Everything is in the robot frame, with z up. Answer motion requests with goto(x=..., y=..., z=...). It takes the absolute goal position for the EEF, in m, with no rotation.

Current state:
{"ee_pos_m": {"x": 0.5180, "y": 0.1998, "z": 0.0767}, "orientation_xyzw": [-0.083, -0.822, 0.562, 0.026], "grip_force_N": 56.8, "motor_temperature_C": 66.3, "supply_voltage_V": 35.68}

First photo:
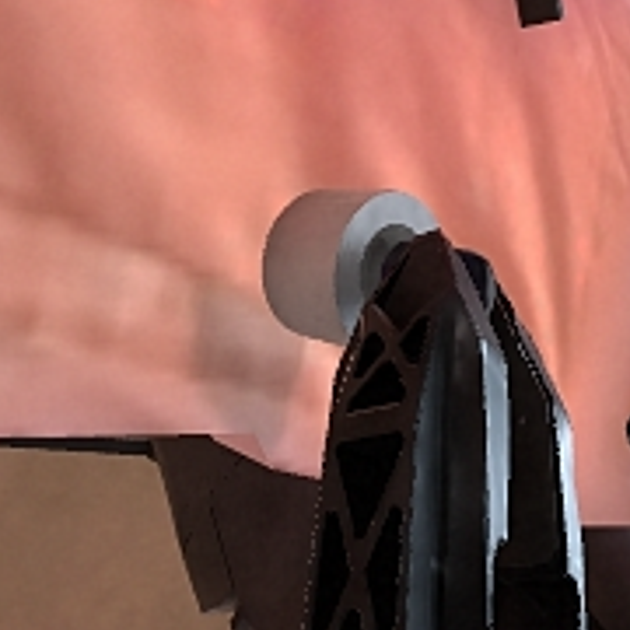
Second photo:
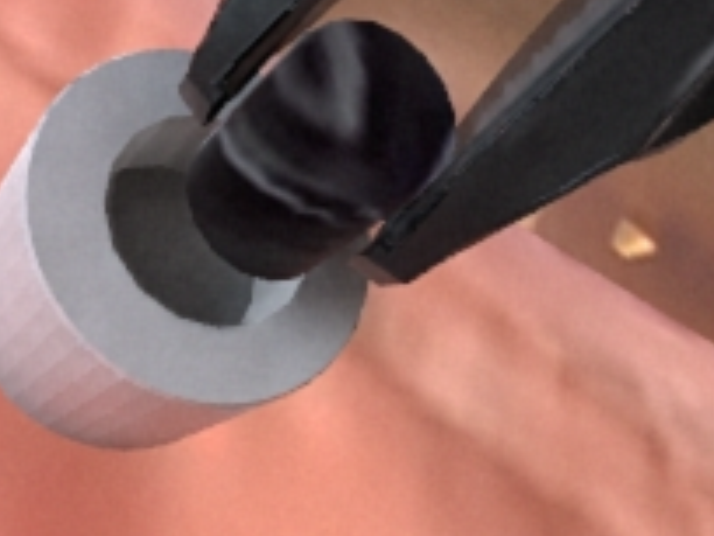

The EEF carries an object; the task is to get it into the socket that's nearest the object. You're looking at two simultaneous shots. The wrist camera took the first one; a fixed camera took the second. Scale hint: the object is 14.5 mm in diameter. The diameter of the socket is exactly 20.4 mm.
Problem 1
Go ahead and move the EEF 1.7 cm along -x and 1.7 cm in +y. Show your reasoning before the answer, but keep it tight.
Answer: Now at {"x": 0.5180, "y": 0.1998, "z": 0.0767}
Move by {"x": -0.0170, "y": 0.0170, "z": 0.0000}
x: 0.5180 - 0.0170 = 0.5010
y: 0.1998 + 0.0170 = 0.2168
z: 0.0767 + 0.0000 = 0.0767
Answer: goto(x=0.5010, y=0.2168, z=0.0767)
